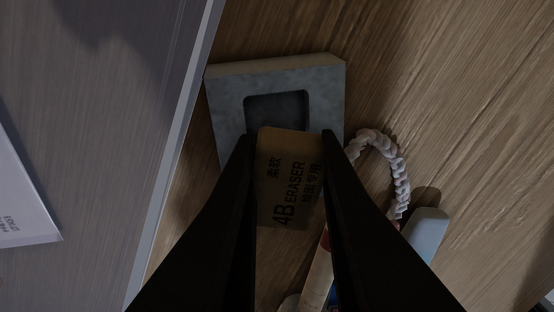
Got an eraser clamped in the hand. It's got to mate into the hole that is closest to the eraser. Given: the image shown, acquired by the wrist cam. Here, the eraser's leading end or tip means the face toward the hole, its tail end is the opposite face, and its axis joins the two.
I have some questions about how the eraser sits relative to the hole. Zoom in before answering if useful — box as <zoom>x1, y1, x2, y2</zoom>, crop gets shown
<zoom>190, 80, 380, 270</zoom>
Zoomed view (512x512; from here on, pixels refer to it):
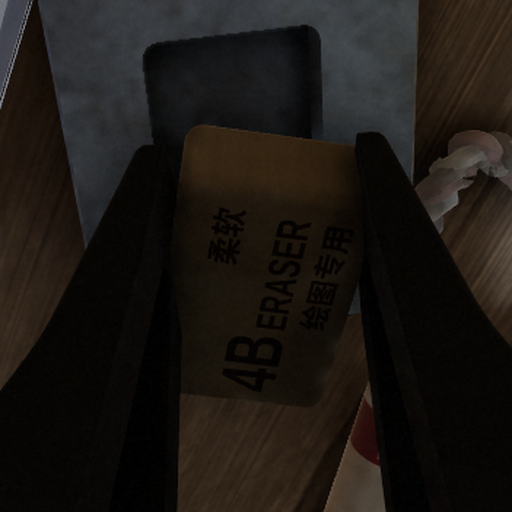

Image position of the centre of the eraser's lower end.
(258, 243)

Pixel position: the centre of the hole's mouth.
(241, 160)

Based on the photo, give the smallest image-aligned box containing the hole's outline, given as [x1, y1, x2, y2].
[139, 23, 326, 281]

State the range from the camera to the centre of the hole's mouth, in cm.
12.6 cm

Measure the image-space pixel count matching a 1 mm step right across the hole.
6.5

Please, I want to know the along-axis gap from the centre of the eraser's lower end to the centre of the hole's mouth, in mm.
12 mm

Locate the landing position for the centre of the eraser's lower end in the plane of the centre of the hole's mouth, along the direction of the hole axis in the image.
(244, 205)

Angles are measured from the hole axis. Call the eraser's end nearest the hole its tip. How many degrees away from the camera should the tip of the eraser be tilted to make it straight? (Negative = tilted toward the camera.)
5°

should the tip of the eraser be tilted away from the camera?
yes

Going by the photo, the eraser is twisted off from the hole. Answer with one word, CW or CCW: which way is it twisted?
CW

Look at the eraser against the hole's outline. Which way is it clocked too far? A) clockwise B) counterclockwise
A

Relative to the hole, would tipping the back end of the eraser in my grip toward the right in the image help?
Yes

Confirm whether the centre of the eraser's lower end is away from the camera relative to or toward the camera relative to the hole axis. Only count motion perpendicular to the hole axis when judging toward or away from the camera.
away

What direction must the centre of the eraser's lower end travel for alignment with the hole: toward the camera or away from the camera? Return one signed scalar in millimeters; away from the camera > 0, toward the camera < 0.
-8
